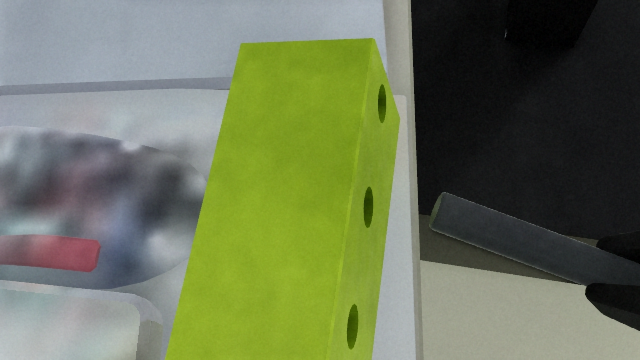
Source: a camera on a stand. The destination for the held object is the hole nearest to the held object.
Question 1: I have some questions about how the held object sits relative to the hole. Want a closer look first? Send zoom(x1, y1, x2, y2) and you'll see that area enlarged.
zoom(270, 70, 560, 360)
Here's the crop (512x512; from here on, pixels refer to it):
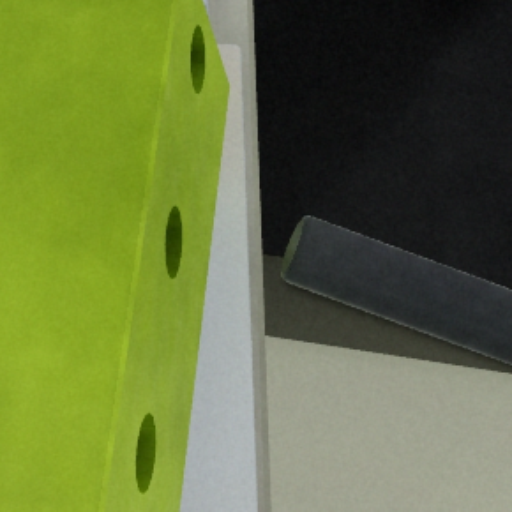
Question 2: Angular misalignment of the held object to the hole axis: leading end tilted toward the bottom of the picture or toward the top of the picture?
Up
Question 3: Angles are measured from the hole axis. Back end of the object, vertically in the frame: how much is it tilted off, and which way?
17.9°, down
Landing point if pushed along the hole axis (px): (174, 241)
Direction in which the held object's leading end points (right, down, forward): [-0.94, -0.34, 0.01]
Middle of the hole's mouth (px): (174, 242)
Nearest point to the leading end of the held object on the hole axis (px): (291, 247)
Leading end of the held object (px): (292, 246)
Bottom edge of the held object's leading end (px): (280, 280)
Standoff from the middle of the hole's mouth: 15.6 mm
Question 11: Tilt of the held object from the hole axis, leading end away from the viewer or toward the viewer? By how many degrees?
Toward, 17.6 degrees
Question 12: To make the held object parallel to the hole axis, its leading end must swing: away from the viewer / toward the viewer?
Away
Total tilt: 24.9 degrees
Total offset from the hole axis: 0.2 mm
